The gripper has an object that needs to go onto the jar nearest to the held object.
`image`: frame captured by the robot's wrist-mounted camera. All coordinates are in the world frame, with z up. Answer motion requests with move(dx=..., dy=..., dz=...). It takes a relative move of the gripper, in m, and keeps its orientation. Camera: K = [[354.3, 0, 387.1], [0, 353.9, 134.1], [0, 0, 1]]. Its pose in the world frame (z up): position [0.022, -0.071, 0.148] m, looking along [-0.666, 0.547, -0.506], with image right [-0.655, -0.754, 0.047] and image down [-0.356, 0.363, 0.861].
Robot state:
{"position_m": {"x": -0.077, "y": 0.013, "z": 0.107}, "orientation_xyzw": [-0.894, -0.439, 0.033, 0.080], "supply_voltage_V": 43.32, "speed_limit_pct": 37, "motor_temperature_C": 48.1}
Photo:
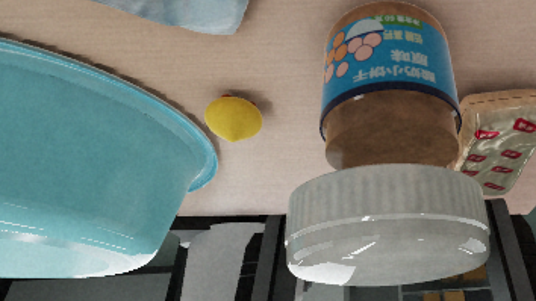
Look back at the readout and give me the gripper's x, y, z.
{"x": -0.077, "y": 0.013, "z": 0.107}
